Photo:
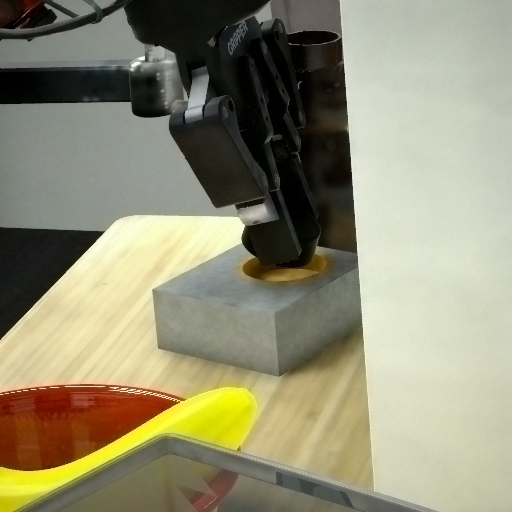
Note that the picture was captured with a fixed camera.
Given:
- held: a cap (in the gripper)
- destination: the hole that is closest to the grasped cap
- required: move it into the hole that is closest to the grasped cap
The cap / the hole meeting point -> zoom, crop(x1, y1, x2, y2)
crop(180, 130, 360, 310)
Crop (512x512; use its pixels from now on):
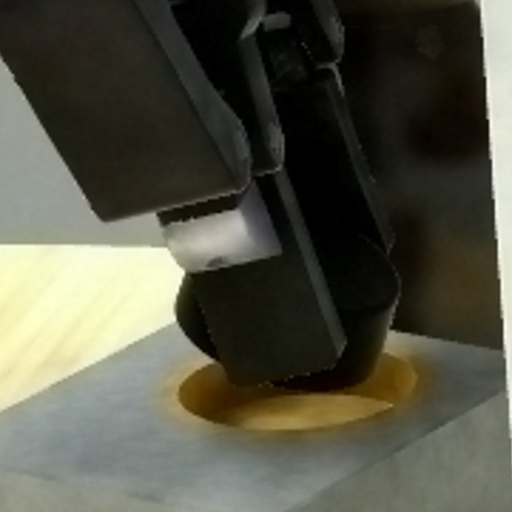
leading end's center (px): (276, 333)
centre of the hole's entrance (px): (297, 385)
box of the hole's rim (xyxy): [177, 344, 415, 429]
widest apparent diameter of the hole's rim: 239 px
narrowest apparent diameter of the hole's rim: 83 px
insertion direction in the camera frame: [0.07, 0.94, 0.34]
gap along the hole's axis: 10.5 mm
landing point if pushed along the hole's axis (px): (280, 387)

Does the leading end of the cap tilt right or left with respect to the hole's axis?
left

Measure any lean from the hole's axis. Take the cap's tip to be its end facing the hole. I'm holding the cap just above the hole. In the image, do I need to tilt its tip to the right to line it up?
Yes

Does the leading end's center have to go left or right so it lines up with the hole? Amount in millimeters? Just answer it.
right, 3.0 mm

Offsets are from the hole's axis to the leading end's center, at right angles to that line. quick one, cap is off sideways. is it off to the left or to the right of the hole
to the left

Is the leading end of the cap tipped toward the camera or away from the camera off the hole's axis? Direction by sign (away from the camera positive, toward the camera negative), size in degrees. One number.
11

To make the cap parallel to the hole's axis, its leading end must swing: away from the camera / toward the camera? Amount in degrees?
toward, 11 degrees
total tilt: 22 degrees
